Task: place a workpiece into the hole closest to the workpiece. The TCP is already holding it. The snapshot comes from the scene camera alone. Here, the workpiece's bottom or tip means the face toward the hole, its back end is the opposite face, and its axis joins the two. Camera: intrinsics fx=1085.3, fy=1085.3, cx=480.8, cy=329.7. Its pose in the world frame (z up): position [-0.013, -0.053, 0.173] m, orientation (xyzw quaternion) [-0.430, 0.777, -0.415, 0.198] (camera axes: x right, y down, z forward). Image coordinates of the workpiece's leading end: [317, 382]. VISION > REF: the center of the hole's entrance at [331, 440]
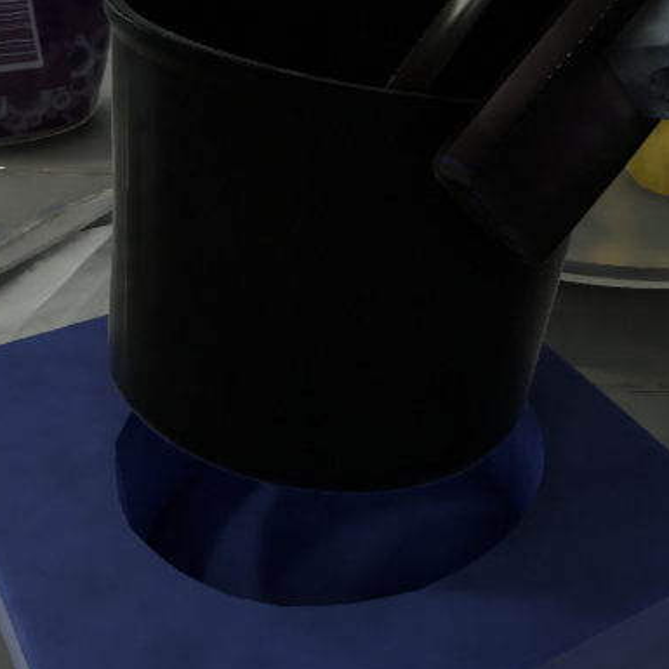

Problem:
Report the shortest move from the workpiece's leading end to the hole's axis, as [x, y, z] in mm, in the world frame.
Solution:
[-5.5, 0.3, 0.0]
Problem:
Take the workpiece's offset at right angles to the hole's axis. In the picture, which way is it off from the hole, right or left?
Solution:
left
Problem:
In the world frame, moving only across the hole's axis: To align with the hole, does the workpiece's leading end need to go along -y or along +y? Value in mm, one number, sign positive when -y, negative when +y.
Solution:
-0.3
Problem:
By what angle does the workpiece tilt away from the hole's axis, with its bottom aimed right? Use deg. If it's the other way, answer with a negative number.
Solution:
-10
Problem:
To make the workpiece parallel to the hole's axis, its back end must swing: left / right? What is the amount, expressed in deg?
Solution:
10° left
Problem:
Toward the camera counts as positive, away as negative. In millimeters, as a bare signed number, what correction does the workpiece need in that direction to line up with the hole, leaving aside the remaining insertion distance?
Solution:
5.1
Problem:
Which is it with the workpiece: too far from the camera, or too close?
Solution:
Too far from the camera, 5.1 mm.
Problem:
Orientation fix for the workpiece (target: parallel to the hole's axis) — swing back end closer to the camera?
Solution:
Yes
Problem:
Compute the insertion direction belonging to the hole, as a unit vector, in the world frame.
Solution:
[0.00, 0.00, -1.00]
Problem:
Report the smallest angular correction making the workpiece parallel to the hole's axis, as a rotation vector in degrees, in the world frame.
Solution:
[-12, -2, 0]
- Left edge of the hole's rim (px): [110, 453]
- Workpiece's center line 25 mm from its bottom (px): [338, 251]
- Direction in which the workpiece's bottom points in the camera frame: [-0.21, 0.88, 0.44]
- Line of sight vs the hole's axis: 49°
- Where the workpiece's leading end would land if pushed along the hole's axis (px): [318, 422]
